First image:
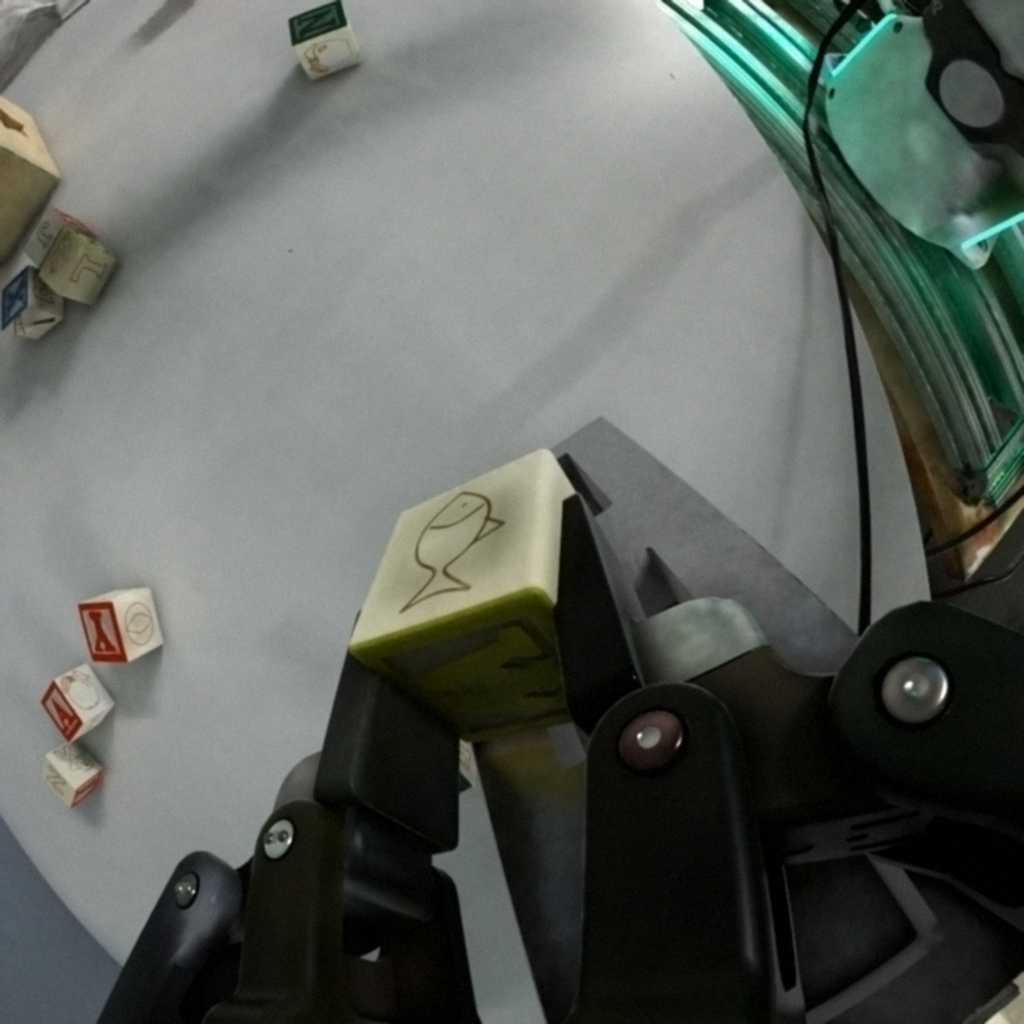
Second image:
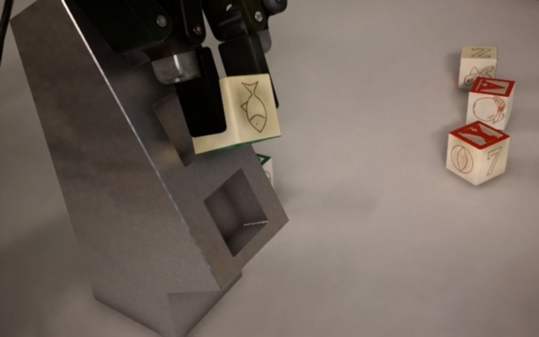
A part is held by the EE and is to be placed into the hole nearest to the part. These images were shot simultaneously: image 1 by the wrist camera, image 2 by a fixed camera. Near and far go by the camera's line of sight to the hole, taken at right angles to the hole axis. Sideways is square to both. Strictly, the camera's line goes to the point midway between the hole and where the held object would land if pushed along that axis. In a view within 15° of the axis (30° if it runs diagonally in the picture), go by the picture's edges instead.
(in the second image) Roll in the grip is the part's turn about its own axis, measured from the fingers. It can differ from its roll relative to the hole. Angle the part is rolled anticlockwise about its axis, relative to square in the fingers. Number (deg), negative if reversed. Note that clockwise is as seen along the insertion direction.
-11
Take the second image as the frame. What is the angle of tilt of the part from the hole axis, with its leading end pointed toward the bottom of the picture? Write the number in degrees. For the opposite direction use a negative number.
-1
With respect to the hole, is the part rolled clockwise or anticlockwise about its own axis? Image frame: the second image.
clockwise
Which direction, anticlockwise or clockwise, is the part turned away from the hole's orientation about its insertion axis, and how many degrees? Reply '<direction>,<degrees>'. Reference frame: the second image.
clockwise,21
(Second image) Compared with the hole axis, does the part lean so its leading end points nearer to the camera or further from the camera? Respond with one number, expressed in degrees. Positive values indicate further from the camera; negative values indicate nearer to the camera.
+1
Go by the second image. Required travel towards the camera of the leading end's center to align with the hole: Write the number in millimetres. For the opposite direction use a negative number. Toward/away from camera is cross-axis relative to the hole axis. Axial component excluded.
+11.2
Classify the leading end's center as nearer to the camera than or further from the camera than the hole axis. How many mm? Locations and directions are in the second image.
11.2 mm further
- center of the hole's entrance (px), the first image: (613, 647)
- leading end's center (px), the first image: (548, 655)
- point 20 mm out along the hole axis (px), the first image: (561, 574)
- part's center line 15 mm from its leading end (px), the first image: (505, 603)
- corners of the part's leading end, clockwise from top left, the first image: (486, 612), (622, 568), (635, 712), (465, 745)
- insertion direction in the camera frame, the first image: [0.51, 0.70, 0.51]
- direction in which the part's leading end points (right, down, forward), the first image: [0.50, 0.71, 0.50]
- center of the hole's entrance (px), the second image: (190, 121)
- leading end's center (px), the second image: (211, 120)
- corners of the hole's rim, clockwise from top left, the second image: (151, 104), (195, 78), (225, 137), (185, 167)
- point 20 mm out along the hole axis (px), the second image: (218, 112)
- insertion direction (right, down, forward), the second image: [-0.72, 0.16, 0.67]
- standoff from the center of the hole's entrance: 2.0 mm
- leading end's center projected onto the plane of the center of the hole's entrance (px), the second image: (208, 121)
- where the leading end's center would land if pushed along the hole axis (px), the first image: (553, 660)
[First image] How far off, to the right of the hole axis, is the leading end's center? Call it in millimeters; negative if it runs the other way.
-9.5
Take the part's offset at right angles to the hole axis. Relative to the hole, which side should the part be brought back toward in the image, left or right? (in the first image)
Right
